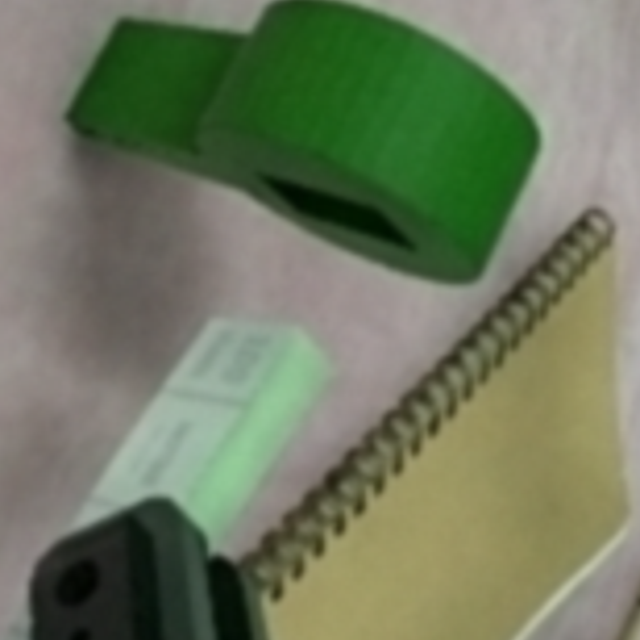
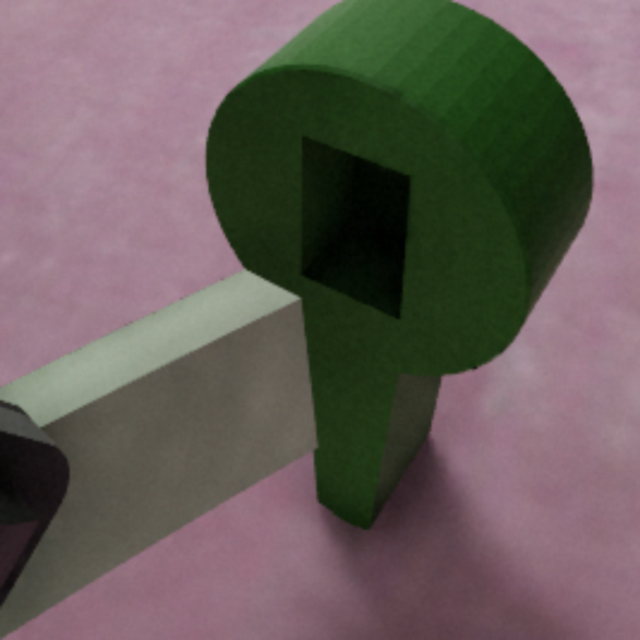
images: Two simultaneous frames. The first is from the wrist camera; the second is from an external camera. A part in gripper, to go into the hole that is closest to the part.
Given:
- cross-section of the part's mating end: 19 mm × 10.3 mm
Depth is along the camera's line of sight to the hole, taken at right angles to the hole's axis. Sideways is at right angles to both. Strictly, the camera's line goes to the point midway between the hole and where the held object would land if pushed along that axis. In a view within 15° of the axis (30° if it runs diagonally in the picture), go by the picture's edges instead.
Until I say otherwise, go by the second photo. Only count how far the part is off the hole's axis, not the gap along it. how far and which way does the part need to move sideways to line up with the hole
3.3 mm left
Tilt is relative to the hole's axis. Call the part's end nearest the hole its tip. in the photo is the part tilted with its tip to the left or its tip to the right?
right
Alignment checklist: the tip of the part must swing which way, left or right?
left
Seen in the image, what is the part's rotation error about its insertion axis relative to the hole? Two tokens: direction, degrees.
anticlockwise 14
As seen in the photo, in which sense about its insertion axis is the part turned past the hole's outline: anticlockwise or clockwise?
anticlockwise
